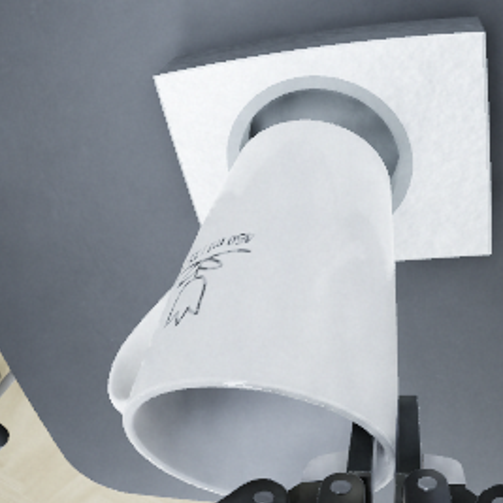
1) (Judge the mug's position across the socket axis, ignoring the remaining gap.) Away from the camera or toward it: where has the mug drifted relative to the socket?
Away from it

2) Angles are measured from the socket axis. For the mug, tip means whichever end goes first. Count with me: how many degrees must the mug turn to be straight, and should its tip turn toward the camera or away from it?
9 degrees, away from the camera.

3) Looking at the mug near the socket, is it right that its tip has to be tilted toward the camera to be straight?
No

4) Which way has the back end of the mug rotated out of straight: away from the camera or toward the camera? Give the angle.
Away from the camera, 9°
